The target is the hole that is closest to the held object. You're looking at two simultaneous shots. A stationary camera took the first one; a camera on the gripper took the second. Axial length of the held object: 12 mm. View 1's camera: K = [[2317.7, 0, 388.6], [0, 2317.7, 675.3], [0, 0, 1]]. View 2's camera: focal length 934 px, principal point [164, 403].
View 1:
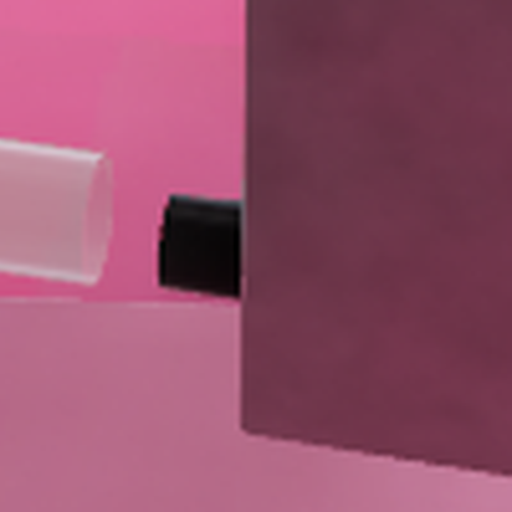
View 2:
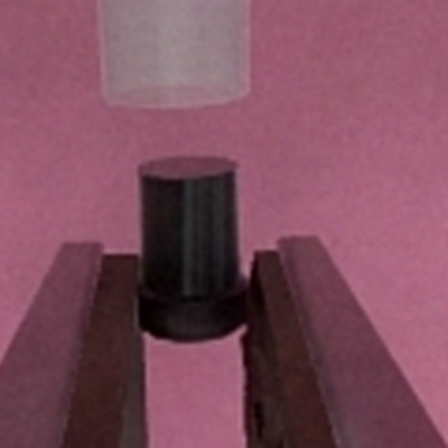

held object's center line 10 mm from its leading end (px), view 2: [191, 301]
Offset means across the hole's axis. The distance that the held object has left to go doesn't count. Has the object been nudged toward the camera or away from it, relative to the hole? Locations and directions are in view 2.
Away from it
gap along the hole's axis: 0.50 cm
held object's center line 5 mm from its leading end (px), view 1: [234, 250]
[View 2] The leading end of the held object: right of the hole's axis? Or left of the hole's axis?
right
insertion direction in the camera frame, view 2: [-0.04, -0.89, -0.46]
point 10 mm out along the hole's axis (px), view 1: [232, 238]
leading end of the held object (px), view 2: [187, 166]
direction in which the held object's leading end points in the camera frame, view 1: [-0.99, -0.14, 0.07]
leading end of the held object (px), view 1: [168, 241]
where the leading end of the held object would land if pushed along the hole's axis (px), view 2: [185, 90]
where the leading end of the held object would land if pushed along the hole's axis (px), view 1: [101, 232]
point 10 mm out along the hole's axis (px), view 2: [179, 242]
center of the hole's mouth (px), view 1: [98, 219]
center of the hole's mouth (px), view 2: [175, 94]
